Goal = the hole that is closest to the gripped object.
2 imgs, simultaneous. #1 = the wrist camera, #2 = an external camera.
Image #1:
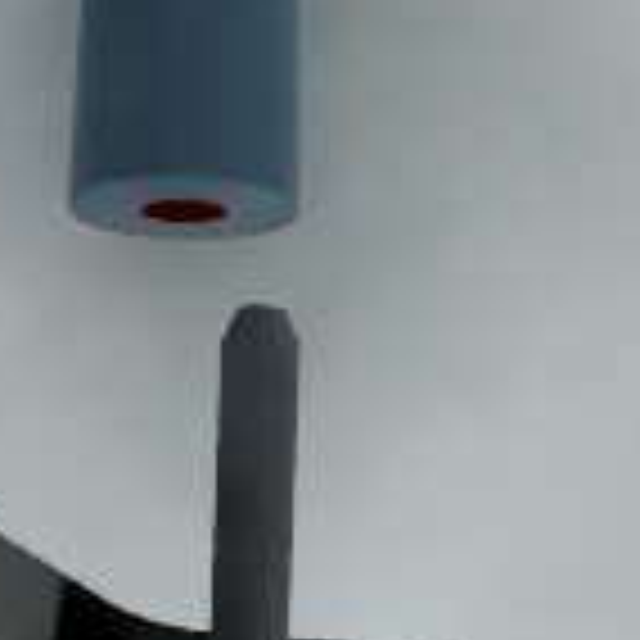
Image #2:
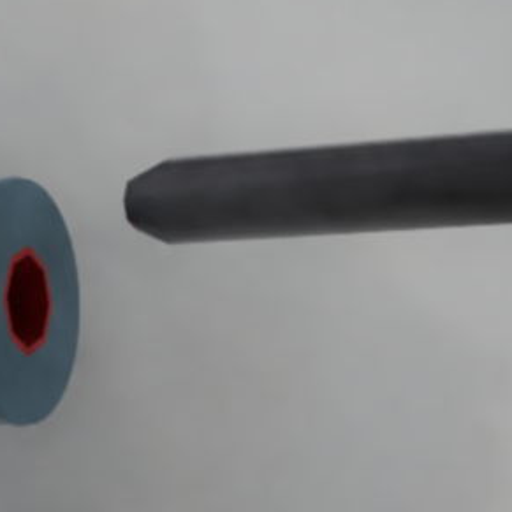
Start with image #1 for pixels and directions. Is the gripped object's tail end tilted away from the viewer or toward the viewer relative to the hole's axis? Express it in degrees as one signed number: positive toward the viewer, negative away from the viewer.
2.6

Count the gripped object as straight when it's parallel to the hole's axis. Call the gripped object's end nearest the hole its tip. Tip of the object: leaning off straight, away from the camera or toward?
Away

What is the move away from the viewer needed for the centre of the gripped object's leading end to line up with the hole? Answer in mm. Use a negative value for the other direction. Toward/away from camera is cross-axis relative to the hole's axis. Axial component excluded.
3.9

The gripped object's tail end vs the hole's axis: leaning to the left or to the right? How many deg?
0.7° left
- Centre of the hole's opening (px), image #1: (183, 211)
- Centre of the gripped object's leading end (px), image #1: (261, 309)
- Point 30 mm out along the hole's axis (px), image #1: (175, 488)
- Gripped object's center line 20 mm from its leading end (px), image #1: (254, 502)
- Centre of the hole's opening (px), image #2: (28, 301)
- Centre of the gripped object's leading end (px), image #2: (133, 203)
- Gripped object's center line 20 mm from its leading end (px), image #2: (325, 189)
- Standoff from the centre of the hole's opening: 11.4 mm
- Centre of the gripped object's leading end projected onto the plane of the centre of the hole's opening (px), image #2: (30, 209)
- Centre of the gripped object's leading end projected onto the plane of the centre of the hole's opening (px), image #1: (264, 204)

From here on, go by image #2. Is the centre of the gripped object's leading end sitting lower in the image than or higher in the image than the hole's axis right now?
Higher

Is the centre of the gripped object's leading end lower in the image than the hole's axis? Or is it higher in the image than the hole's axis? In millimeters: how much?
9.3 mm higher

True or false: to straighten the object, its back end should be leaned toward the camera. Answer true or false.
false
